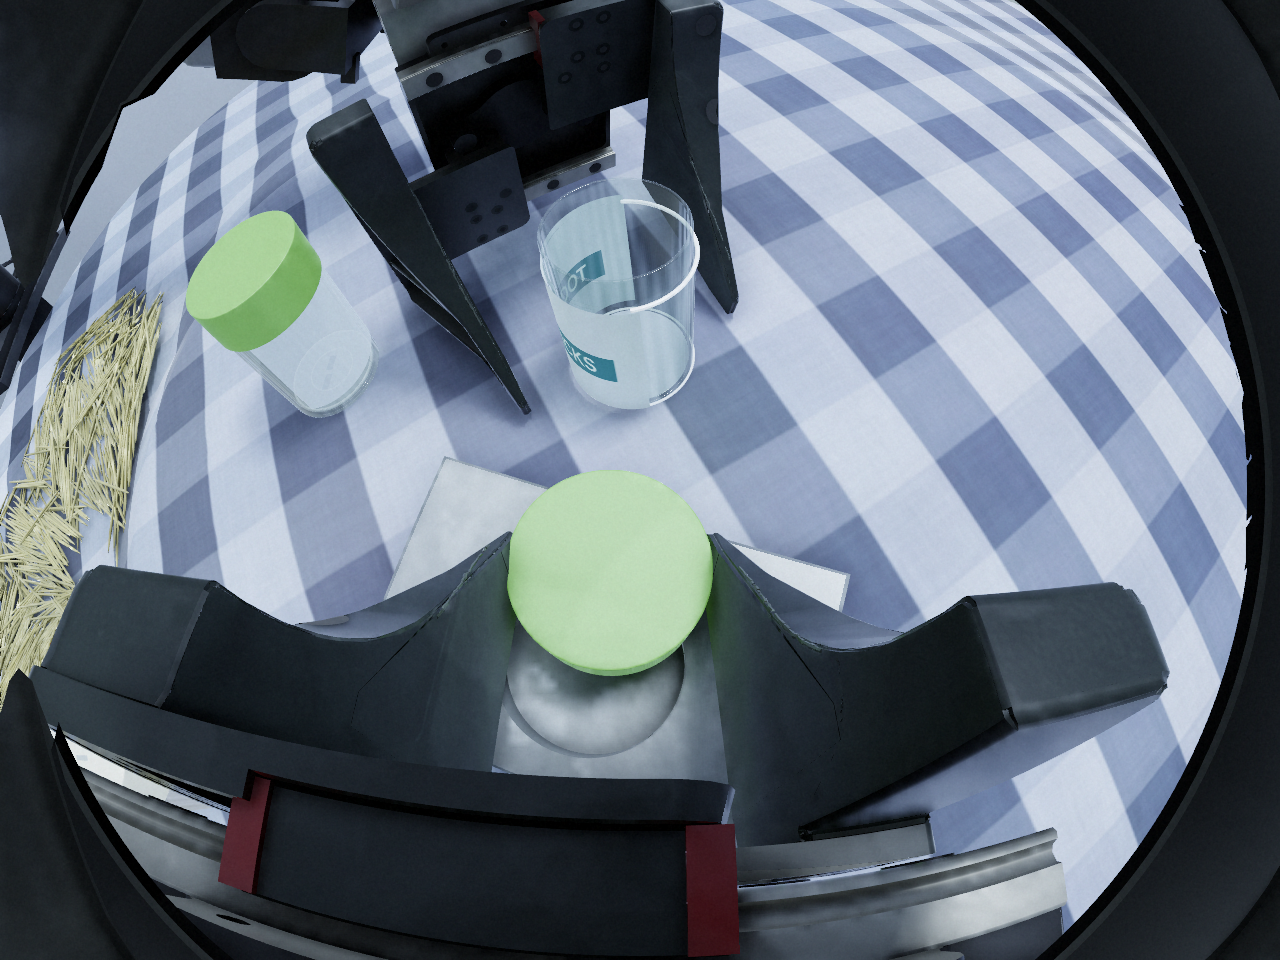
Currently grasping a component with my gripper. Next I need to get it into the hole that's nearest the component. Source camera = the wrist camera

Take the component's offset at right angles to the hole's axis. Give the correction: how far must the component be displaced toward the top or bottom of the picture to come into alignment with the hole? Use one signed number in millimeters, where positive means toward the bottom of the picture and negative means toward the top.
+20.7 mm
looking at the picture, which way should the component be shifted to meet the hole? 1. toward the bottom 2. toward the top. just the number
1
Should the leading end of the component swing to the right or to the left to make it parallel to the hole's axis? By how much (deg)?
5° right
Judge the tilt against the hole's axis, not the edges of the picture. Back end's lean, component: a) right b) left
a
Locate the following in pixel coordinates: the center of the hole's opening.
(586, 662)
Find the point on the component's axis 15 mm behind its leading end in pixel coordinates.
(609, 571)
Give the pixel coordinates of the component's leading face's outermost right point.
(702, 584)
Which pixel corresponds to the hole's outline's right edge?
(684, 661)
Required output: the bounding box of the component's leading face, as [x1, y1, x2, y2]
[521, 499, 701, 675]
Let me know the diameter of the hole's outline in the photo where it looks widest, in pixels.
191
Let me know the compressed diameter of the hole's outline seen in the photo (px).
189
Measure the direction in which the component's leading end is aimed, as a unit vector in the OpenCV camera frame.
[-0.02, 0.39, 0.92]
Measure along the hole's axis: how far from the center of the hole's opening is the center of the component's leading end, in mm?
Hard to tell from nearly end-on: roughly 0 to 15 mm. A look from the side would help.
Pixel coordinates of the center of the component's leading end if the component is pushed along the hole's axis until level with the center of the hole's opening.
(613, 588)
